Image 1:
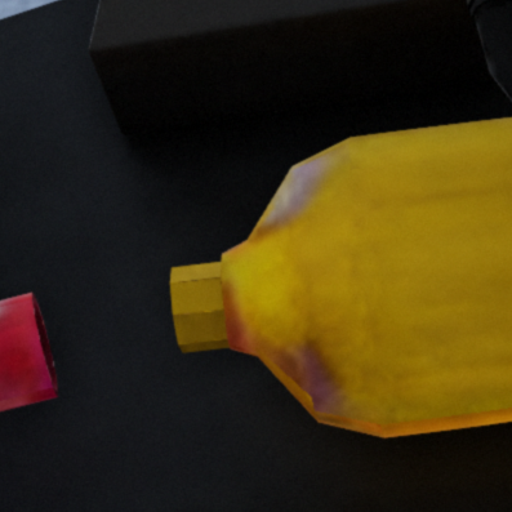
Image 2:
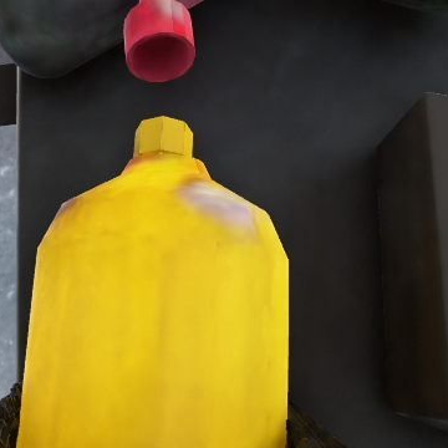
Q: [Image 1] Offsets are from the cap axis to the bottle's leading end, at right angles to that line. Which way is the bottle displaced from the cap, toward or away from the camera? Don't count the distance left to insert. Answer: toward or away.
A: toward
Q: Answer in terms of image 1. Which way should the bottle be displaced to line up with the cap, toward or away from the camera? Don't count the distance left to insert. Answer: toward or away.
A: away
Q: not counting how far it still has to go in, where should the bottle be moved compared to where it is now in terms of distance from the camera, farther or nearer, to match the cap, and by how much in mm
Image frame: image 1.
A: farther, 2 mm
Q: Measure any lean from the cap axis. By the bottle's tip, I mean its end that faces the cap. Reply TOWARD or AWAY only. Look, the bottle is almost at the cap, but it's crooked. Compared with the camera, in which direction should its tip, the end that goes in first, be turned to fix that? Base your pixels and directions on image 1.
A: TOWARD
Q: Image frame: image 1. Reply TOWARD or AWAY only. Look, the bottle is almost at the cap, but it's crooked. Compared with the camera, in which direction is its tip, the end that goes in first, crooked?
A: AWAY
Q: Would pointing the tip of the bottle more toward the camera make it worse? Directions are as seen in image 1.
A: No
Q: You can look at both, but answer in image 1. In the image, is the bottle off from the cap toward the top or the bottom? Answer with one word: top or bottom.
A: top
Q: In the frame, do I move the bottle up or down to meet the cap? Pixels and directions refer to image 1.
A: down
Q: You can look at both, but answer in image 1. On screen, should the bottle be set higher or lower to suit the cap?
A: lower
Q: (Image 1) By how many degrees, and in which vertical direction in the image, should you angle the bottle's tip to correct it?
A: 5.9° down
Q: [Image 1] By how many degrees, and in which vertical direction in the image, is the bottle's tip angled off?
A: 5.9° up
